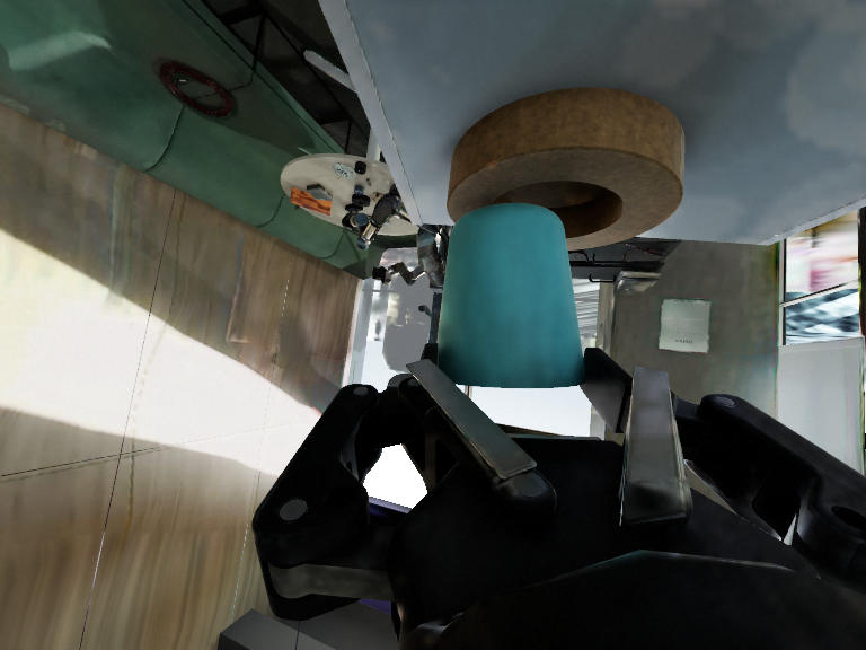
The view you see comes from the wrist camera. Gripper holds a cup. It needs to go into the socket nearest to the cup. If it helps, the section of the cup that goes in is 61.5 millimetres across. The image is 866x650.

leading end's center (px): [504, 218]
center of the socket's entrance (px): [551, 215]
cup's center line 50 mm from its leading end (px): [505, 312]
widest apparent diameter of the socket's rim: 137 px
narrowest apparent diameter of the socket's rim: 58 px
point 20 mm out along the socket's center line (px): [548, 252]
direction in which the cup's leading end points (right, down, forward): [0.00, -1.00, 0.05]
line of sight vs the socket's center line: 64.9°
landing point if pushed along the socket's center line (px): [505, 211]
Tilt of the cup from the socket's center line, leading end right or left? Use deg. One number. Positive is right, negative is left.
-5.4
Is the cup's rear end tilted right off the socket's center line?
yes
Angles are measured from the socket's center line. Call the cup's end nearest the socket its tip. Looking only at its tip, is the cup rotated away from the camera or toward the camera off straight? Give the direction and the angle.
Toward the camera, 4.7°
